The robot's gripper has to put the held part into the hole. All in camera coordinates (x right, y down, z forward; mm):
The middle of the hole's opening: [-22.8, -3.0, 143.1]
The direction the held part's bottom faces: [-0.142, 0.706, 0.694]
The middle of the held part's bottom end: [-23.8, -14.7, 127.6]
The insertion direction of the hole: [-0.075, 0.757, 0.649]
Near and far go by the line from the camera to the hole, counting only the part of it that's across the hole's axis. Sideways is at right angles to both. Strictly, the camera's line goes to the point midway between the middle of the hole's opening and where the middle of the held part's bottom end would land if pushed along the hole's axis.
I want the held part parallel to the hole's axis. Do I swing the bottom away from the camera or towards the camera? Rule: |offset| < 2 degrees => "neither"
towards
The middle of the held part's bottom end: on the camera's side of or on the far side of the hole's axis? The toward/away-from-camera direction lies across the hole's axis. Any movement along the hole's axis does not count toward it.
camera's side
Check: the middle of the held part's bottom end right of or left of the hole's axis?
left
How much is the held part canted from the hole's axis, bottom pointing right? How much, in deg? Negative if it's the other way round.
-3
